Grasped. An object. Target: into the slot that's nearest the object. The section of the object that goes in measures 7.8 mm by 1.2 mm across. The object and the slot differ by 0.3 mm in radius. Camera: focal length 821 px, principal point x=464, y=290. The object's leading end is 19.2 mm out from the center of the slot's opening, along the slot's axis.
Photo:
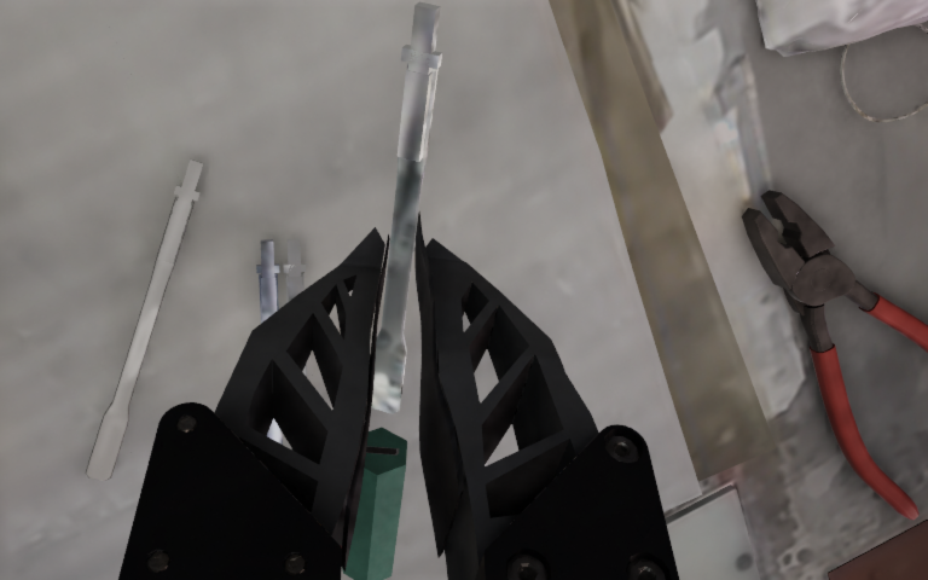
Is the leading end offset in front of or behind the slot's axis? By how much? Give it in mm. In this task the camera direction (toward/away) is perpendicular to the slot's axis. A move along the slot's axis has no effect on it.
4.0 mm in front

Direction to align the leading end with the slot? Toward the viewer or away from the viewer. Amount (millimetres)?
4.0 mm away

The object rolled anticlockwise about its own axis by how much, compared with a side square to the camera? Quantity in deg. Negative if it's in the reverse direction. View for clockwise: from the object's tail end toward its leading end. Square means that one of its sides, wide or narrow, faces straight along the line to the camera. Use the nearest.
-16

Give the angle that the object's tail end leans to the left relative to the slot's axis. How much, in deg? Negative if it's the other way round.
-1

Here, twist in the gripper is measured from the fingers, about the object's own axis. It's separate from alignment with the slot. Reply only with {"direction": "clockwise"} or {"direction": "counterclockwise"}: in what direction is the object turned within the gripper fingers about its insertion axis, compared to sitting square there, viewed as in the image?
{"direction": "clockwise"}

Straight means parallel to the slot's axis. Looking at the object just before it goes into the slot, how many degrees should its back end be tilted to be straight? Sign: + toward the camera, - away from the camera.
+4°

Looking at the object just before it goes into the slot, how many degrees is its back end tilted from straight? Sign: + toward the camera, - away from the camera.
-4°

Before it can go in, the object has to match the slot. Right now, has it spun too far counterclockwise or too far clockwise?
clockwise

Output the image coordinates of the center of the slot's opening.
x=379, y=450

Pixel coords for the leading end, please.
x=383, y=410

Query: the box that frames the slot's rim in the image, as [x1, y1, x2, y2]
[363, 446, 396, 454]

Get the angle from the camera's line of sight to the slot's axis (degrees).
40

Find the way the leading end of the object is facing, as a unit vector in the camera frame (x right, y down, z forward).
[-0.14, 0.82, 0.56]

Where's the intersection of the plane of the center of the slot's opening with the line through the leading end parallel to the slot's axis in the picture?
x=377, y=462
